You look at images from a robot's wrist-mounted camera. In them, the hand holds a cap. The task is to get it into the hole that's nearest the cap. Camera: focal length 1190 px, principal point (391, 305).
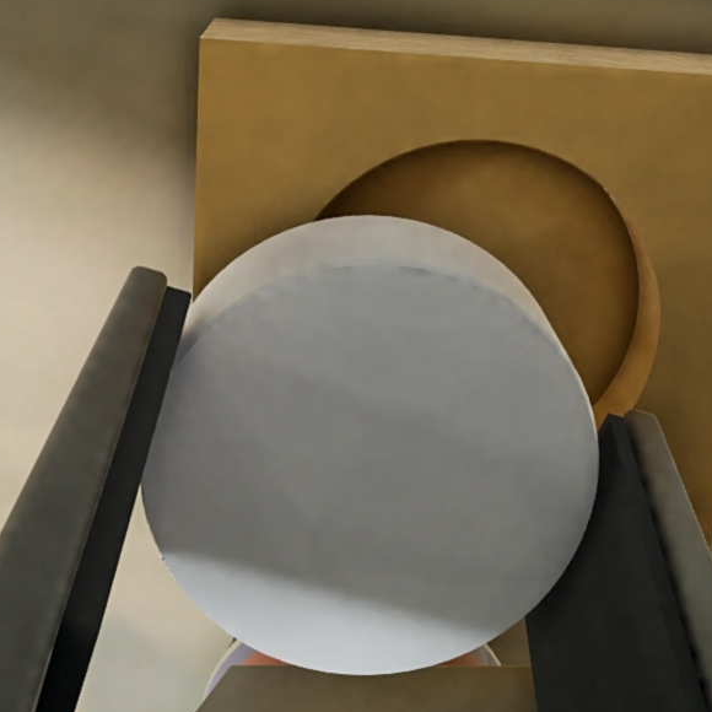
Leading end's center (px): (365, 413)
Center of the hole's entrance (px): (469, 331)
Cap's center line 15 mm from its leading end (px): (370, 464)
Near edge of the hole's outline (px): (427, 145)
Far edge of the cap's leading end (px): (410, 584)
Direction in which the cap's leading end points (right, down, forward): [-0.06, -0.32, 0.95]
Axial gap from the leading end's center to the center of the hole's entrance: 17 mm
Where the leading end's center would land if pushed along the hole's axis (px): (359, 365)

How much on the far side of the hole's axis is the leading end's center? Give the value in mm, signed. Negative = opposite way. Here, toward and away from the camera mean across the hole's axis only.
1

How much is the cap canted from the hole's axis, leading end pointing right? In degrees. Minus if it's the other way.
0
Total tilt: 0°
